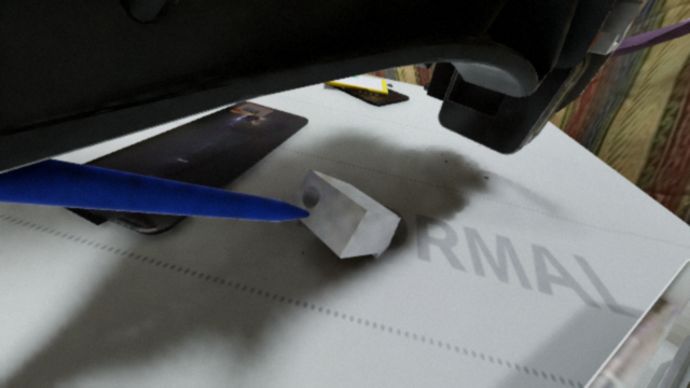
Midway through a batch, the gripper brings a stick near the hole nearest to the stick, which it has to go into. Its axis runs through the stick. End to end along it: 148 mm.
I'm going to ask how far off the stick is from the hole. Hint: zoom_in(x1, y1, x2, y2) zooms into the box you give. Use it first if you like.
zoom_in(230, 140, 380, 290)
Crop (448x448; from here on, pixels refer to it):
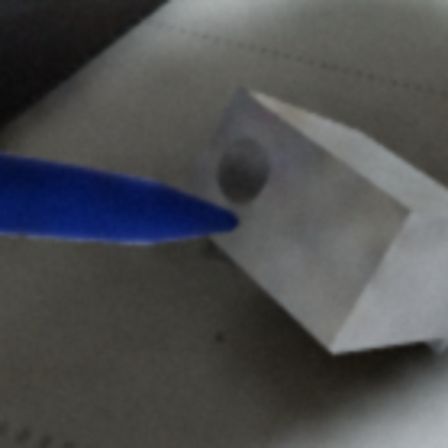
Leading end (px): (235, 222)
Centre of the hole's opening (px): (242, 170)
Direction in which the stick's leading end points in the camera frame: [0.53, 0.16, 0.84]

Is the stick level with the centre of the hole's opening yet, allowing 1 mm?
No
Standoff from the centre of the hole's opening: 5 mm
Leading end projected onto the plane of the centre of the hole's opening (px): (264, 226)

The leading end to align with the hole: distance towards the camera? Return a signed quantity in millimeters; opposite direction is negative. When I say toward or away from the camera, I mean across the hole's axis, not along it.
-5

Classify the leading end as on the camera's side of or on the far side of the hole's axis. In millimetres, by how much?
5 mm to the camera's side

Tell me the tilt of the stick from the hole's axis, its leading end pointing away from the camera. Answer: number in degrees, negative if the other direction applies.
0
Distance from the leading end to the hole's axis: 8 mm
